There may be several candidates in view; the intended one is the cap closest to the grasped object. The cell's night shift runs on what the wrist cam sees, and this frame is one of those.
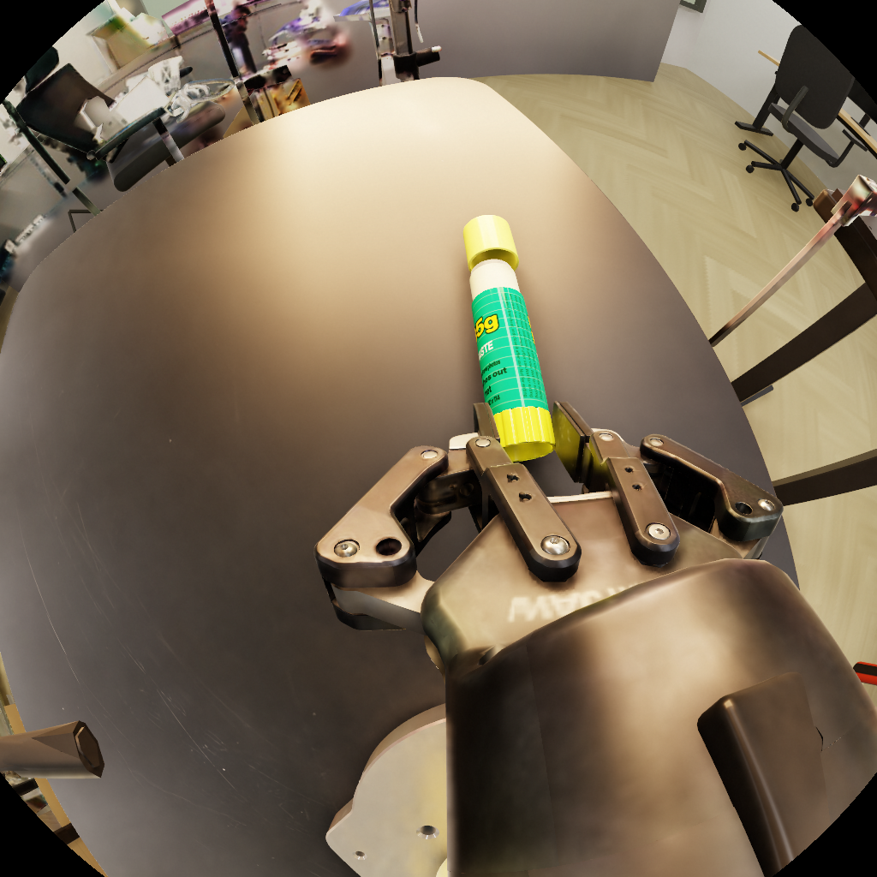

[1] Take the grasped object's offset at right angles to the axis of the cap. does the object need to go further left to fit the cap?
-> no
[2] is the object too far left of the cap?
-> yes
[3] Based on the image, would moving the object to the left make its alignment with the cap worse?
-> Yes
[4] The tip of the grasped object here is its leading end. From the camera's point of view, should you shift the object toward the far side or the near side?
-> The near side
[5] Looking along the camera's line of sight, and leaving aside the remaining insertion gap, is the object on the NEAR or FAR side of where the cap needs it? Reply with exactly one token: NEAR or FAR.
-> FAR
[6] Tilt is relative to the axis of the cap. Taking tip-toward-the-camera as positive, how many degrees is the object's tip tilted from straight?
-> -4 degrees
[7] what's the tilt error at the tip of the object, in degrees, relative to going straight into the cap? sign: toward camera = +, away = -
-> -4°
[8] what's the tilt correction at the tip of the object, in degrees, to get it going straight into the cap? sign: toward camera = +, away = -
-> +4°
